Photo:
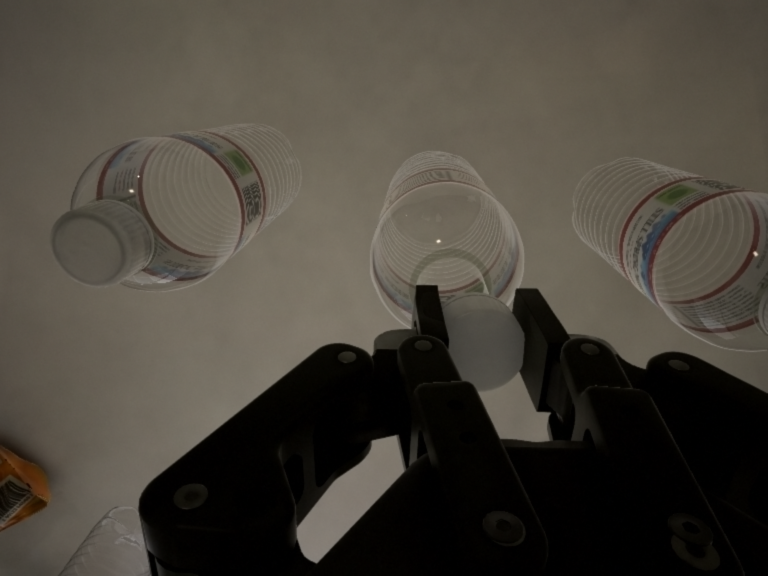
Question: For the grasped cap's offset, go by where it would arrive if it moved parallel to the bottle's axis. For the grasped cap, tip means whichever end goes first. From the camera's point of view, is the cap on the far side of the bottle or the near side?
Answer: The far side

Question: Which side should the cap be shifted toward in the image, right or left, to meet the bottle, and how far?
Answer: Left, 4 mm

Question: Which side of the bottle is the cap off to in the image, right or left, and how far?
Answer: Right, 4 mm

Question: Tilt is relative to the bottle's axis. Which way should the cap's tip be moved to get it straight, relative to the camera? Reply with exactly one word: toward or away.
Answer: toward

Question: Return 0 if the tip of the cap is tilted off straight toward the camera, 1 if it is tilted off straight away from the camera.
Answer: 1

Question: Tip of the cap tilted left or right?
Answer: Left

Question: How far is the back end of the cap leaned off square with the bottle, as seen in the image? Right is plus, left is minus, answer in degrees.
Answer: 4.1°
